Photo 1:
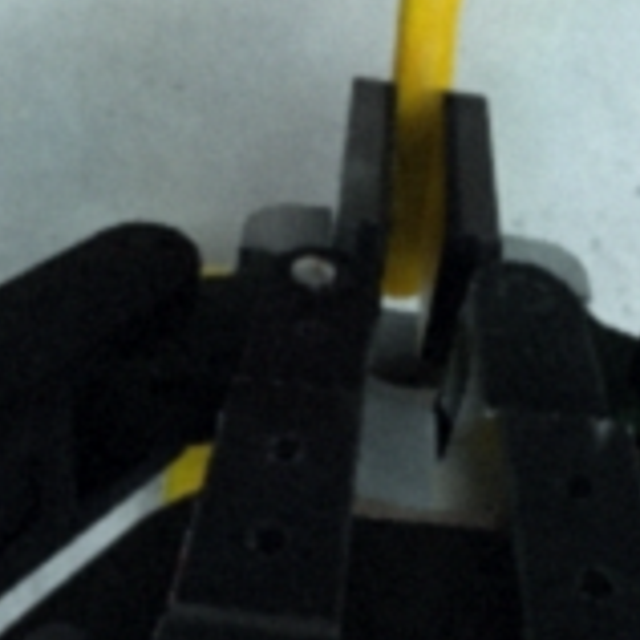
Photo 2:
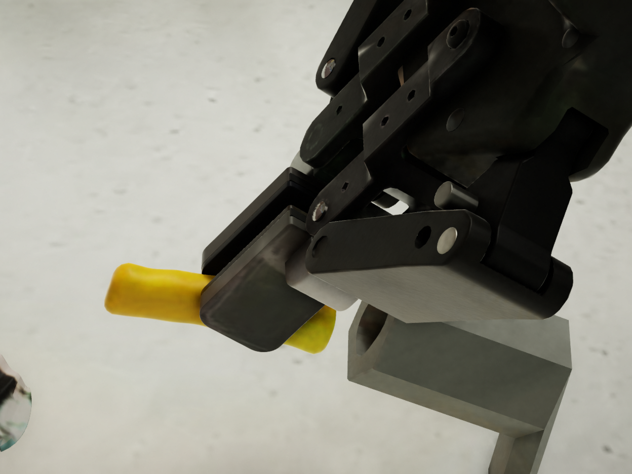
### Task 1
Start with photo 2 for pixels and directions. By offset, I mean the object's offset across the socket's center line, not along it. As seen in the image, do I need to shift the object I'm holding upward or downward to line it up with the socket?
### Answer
upward
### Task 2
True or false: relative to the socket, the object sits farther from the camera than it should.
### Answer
False
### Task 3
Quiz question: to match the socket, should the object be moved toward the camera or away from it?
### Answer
Away from it
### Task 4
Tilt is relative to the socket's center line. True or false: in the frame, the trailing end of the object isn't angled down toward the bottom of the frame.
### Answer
False
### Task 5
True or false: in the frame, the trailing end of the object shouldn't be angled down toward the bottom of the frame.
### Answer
True
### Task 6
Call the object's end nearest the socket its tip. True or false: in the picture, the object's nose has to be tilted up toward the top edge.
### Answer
False
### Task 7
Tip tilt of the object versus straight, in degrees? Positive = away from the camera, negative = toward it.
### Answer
-5°
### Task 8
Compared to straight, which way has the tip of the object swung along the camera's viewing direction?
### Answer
Toward the camera
